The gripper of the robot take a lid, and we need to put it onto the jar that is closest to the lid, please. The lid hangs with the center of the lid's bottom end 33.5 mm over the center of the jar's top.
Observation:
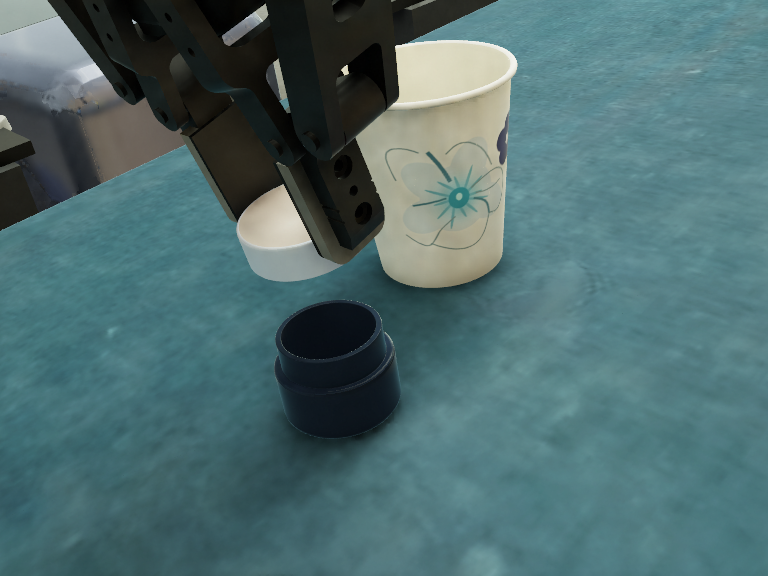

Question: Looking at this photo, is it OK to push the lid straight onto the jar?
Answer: No. Tilt the lid's upper end 7 degrees to the right and 4 degrees away from the viewer, pivoting on its leading end. Then push it straight on.
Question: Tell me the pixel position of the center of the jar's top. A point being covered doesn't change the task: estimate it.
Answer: (328,329)
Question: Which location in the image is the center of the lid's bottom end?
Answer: (309,242)
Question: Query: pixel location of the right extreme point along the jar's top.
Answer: (381,318)
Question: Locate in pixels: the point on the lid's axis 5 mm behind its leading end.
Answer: (305,228)
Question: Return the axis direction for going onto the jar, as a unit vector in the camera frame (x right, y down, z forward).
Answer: [0.14, 0.84, 0.53]
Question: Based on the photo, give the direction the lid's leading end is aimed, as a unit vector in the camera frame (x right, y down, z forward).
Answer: [0.24, 0.78, 0.58]
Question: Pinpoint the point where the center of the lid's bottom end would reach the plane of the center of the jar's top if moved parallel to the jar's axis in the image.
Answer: (328,328)
